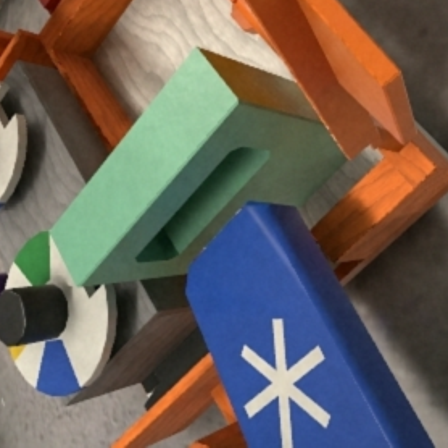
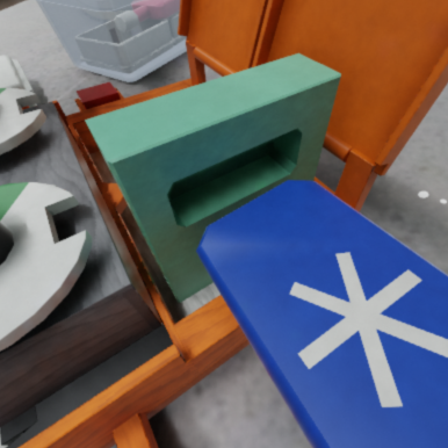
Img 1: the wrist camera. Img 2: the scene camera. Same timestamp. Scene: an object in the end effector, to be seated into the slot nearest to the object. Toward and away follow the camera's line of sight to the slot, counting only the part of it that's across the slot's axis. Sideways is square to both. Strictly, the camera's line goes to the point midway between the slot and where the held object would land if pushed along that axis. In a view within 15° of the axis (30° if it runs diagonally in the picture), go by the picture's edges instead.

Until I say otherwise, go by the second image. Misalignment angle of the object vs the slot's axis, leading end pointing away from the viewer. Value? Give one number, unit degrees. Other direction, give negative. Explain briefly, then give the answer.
If it were straight, the object would be seen about 59° from end-on
It's seen about 50° from end-on
Its tail end leans 59 - 50 = 9° toward the viewer, so its leading end points away from the viewer
Answer: 9
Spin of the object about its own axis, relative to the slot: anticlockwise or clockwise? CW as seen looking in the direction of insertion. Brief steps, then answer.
Across its leading end, its midline runs from [206, 238] to [291, 189]
Matched to the slot, that would run from [205, 234] to [291, 193]
So it's rolled about 7° anticlockwise
Answer: anticlockwise
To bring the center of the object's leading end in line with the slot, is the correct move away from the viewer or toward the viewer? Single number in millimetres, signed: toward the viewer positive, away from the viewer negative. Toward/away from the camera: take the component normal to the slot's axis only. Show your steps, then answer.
The second image: leading end at [250, 213], slot at [241, 177]
The first image: leading end at [229, 233], slot at [202, 207]
Let g be the gap along the axis, d the offset away from the second image's camera, and s the offset to the right in the second image
s ≈ -5.4 mm
In the second image it looks 9.5 mm out along the axis: 0.8 g + 0.61 d + 0.02 s = 9.5
In the first image it looks 2.3 mm across the axis (right is positive): 0.85 d + 0.53 s = 2.3
Solving: g = 7.4 mm, d = 6.1 mm
Answer: 6.1
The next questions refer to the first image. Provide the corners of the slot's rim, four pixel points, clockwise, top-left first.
[235, 145], [275, 151], [175, 259], [130, 263]
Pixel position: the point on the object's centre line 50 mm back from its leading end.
[317, 413]
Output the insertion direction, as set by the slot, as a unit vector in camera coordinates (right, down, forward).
[-0.53, -0.71, 0.47]
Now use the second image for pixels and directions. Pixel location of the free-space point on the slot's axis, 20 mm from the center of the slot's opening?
[284, 221]
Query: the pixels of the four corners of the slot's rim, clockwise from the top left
[164, 186], [303, 125], [295, 171], [178, 230]
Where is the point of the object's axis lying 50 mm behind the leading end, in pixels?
[393, 365]
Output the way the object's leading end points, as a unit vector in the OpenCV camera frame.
[-0.50, -0.55, 0.67]
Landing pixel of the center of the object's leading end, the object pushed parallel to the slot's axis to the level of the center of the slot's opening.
[237, 198]
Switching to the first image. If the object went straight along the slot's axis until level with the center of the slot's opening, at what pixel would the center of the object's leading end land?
[215, 212]
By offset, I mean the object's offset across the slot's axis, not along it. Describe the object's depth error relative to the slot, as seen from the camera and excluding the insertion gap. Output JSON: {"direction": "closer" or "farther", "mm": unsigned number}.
{"direction": "farther", "mm": 7.8}
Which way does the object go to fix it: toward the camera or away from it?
Toward the camera, 7.8 mm.
